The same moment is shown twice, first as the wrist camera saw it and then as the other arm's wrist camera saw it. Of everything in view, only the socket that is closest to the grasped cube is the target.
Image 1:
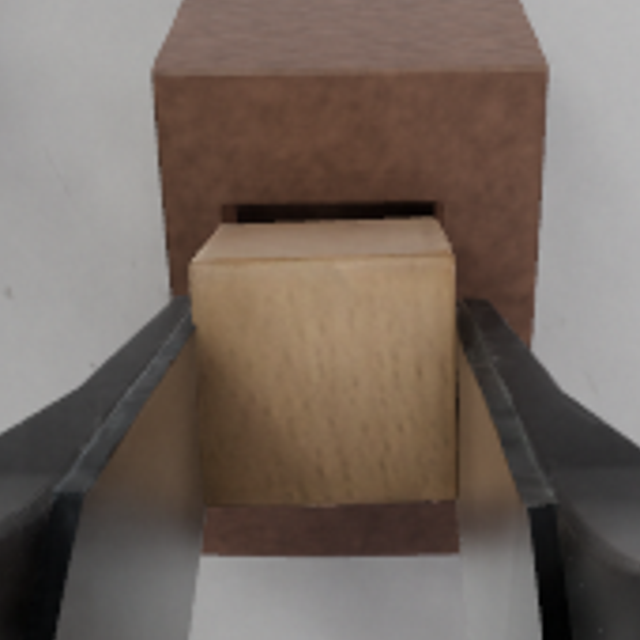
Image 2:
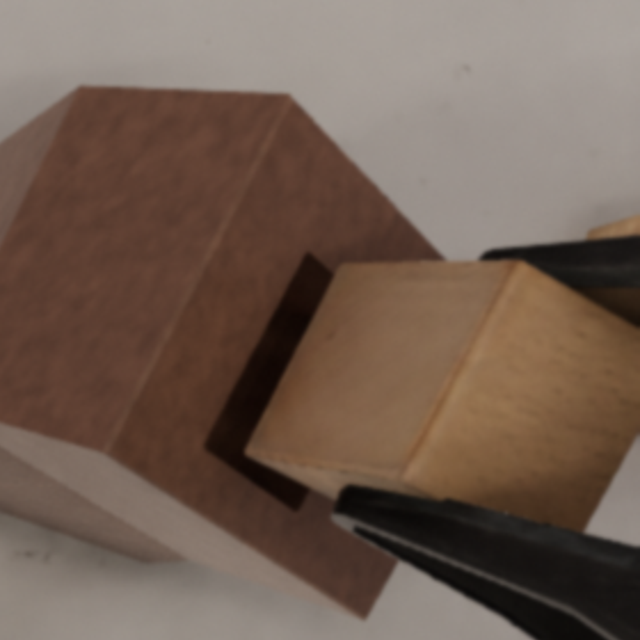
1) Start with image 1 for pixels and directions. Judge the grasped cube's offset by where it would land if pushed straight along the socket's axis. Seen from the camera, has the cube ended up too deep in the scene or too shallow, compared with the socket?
Too shallow
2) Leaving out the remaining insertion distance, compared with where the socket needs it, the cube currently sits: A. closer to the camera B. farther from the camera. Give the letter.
A
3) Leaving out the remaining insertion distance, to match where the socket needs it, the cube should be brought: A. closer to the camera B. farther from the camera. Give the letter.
B
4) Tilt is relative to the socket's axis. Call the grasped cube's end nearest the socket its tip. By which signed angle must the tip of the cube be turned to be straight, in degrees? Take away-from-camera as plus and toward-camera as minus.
-19.6°
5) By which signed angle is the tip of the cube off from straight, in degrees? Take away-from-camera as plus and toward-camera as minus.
+19.6°
